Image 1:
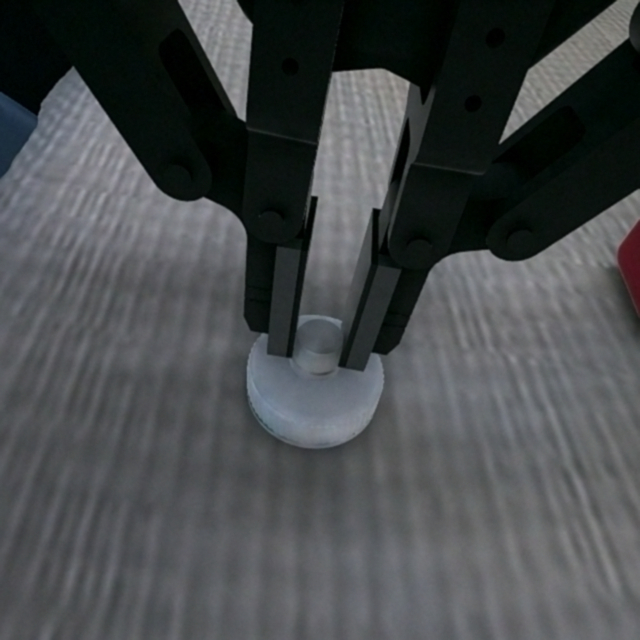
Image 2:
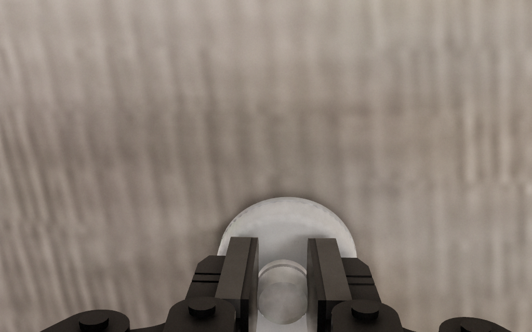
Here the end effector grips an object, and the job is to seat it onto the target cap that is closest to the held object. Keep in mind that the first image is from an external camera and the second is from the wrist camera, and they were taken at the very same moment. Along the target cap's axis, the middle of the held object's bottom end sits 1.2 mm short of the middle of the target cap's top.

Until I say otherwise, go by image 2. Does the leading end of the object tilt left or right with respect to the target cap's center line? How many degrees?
Left, 1°
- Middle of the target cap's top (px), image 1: x=317, y=363
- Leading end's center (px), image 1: x=315, y=360
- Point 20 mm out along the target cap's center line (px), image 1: x=326, y=316
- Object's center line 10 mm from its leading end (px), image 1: x=320, y=337
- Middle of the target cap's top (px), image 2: x=285, y=282
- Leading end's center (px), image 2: x=283, y=283
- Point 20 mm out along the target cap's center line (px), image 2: x=283, y=324
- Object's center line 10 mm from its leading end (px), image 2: x=282, y=303
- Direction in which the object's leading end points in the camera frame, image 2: [0.04, -0.30, 0.95]
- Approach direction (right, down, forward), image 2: [0.05, -0.32, 0.94]
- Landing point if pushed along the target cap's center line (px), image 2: x=283, y=281
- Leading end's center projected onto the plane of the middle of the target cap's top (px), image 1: x=314, y=363
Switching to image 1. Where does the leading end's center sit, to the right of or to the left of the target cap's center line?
Left
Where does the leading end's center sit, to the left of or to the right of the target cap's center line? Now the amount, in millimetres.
Left, 0.6 mm
